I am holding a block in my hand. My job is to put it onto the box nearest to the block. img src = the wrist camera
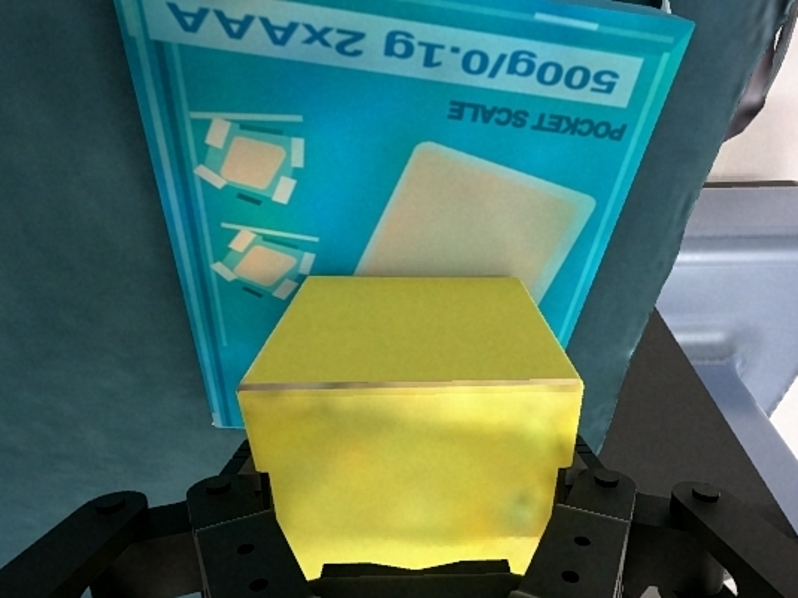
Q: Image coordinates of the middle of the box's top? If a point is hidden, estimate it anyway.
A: (391,279)
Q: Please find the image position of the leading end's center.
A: (414,368)
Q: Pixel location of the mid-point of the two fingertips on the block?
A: (414,445)
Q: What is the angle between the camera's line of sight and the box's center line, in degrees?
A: 33
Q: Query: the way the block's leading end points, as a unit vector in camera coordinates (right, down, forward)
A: [-0.04, -0.46, 0.89]
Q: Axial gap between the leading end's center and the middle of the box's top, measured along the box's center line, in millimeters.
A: 11 mm
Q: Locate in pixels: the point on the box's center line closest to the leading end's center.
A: (390,298)
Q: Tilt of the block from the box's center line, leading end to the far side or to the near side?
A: Far side
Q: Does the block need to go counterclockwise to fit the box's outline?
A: No
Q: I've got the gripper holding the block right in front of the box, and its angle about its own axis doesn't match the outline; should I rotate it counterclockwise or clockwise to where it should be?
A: Rotate it 6° clockwise.
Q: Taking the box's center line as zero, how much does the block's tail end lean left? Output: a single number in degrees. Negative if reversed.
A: 1
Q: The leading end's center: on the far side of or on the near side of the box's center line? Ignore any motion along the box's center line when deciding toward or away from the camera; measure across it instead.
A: Far side
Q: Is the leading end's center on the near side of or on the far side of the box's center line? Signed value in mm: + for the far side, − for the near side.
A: 30
